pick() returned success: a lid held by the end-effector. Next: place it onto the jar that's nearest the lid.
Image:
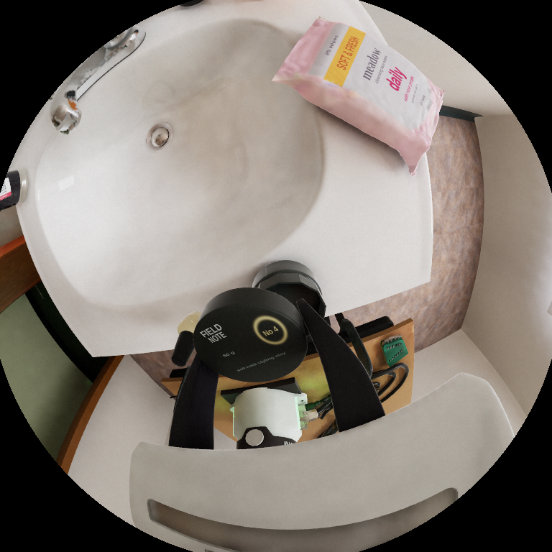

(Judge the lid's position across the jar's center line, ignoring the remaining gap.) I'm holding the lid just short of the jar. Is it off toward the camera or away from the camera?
It's off toward the camera.
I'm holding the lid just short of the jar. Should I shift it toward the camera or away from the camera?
I should shift it away from the camera.
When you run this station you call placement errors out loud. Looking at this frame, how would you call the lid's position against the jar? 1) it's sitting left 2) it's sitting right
1
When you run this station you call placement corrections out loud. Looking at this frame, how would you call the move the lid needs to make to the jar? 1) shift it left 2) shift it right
2
